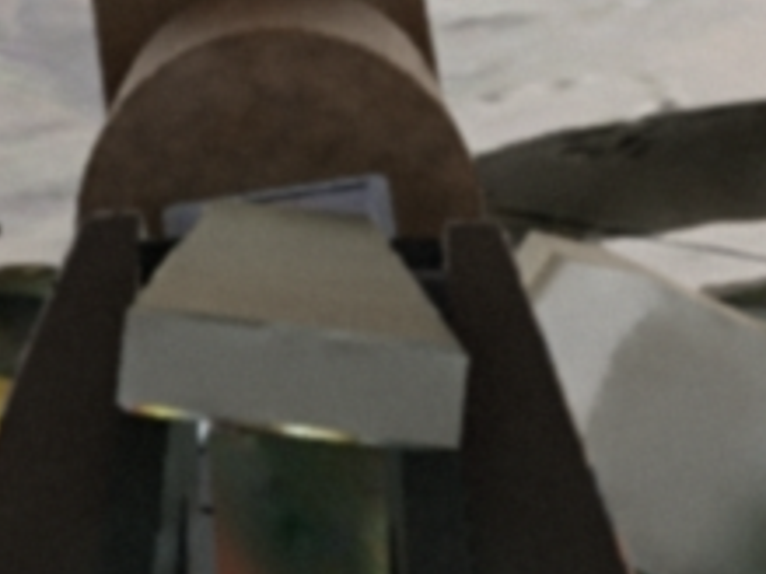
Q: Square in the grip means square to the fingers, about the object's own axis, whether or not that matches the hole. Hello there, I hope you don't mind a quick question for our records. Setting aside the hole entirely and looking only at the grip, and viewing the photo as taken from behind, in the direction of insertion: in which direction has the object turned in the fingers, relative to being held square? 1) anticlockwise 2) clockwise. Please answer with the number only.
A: 2
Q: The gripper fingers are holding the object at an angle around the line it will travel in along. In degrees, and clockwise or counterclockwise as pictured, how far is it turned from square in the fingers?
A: 6 degrees, clockwise
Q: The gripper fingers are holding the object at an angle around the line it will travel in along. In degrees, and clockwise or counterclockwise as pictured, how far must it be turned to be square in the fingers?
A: 6 degrees, counterclockwise
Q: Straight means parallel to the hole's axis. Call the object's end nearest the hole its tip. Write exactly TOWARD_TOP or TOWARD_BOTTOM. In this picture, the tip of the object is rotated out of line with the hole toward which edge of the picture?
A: TOWARD_BOTTOM
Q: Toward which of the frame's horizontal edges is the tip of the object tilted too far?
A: Toward the bottom edge
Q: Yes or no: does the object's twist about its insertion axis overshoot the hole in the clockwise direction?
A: Yes
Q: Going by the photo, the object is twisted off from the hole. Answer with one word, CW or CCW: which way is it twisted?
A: CW
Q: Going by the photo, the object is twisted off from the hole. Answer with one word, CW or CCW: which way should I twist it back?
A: CCW
